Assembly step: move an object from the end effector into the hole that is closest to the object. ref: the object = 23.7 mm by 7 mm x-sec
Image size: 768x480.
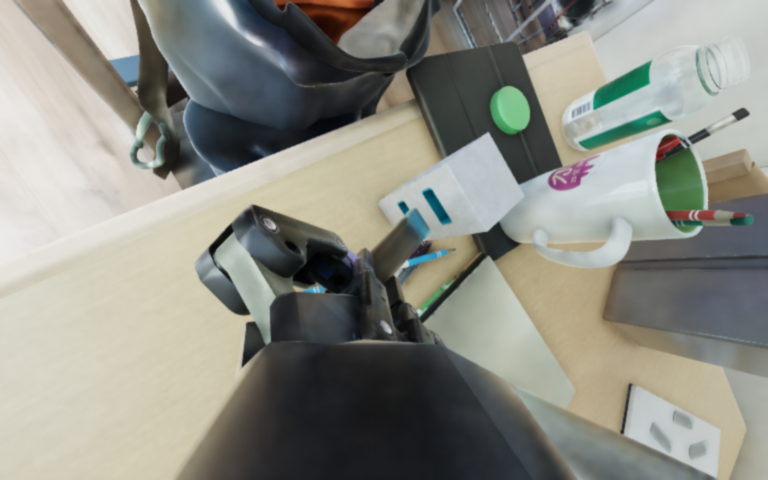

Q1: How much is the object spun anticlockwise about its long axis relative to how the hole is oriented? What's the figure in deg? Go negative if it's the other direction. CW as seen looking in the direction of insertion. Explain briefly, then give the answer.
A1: Across its leading end, its midline runs from (413,207) to (429,231)
Matched to the hole, that would run from (411,207) to (431,230)
So it's rolled about 11° clockwise
Answer: -11

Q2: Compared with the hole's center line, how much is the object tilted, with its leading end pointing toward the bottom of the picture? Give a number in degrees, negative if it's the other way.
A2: -8

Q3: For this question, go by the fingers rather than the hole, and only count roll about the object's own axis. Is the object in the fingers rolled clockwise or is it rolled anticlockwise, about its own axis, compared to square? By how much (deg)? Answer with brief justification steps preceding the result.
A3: Across its leading end, its midline runs from (413,207) to (429,231)
Square in the fingers, that would run from (411,207) to (431,230)
So it's rolled about 12° clockwise
Answer: 12° clockwise
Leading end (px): (421,219)
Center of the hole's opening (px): (436,206)
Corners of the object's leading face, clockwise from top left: (410,207), (416,206), (432,231), (426,231)
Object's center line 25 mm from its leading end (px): (401,241)
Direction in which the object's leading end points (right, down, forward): [0.64, -0.68, 0.37]
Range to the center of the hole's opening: 21.5 cm
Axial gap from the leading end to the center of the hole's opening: 16.9 mm
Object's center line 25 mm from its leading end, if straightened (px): (398,238)
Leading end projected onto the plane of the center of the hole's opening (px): (436,207)
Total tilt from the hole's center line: 8°
